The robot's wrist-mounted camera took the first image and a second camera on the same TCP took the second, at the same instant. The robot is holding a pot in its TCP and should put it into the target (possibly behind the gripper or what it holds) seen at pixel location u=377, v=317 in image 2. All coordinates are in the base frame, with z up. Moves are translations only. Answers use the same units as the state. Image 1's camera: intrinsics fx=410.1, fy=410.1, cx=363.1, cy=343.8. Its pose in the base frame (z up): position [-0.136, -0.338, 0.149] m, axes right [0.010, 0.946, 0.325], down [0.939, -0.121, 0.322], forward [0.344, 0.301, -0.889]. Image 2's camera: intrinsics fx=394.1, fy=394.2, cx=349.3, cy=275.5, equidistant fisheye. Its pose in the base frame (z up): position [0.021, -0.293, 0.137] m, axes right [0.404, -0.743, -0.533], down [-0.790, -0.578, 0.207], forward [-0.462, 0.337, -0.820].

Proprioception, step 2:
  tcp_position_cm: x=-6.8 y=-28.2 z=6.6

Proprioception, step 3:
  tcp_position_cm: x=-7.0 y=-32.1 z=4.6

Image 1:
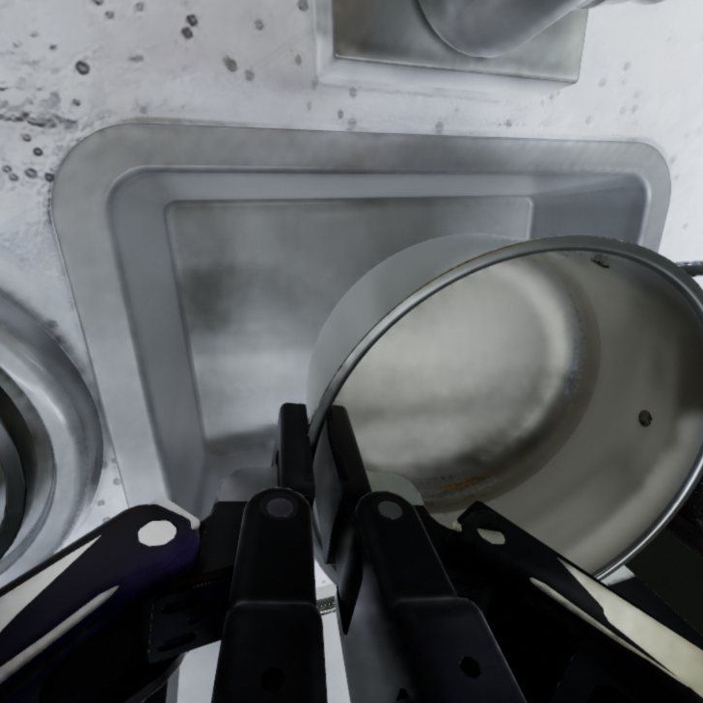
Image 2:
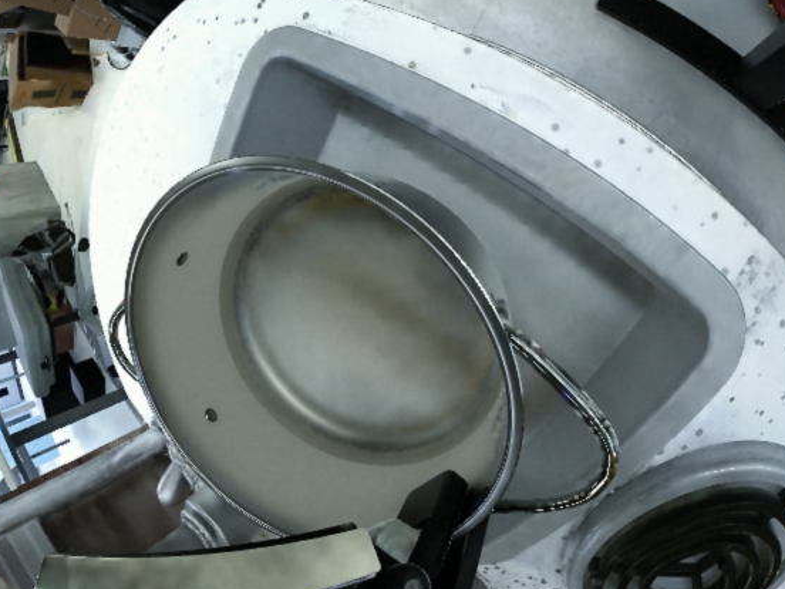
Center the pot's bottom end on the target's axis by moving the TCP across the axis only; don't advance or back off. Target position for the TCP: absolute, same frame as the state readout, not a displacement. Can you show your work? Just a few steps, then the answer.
Now at x=-7.0 y=-32.1 z=4.6
Move by x=0.0 y=-0.2 z=0.0
x: -7.0 + 0.0 = -7.0
y: -32.1 - 0.2 = -32.3
z: 4.6 + 0.0 = 4.6
Answer: x=-7.0 y=-32.3 z=4.6

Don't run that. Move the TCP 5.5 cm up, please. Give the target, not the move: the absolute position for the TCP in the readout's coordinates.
x=-7.0 y=-32.1 z=10.1

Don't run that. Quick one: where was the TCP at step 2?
x=-6.8 y=-28.2 z=6.6

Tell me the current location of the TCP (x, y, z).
x=-7.0 y=-32.1 z=4.6
